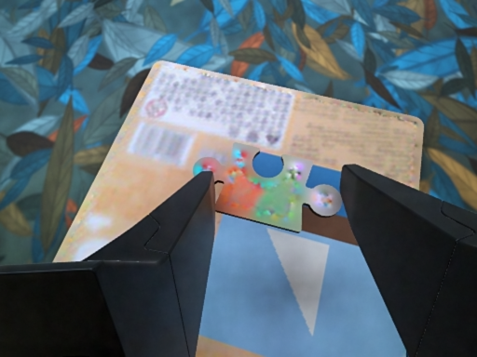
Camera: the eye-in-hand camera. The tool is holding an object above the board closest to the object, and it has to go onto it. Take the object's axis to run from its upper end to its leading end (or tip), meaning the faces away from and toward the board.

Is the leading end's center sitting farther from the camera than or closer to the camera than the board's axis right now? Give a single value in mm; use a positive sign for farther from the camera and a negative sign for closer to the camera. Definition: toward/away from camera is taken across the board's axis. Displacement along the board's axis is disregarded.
-0.3

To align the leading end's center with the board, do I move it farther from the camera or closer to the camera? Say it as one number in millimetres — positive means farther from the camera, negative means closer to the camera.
0.3

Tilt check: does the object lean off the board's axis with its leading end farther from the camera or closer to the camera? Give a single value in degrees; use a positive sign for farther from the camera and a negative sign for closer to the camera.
2
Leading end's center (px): (265, 187)
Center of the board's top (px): (246, 213)
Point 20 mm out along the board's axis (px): (246, 197)
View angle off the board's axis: 18 degrees
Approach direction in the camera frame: [0.01, 0.40, 0.91]
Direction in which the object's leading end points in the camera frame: [0.01, 0.37, 0.93]
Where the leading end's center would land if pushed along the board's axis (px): (260, 215)
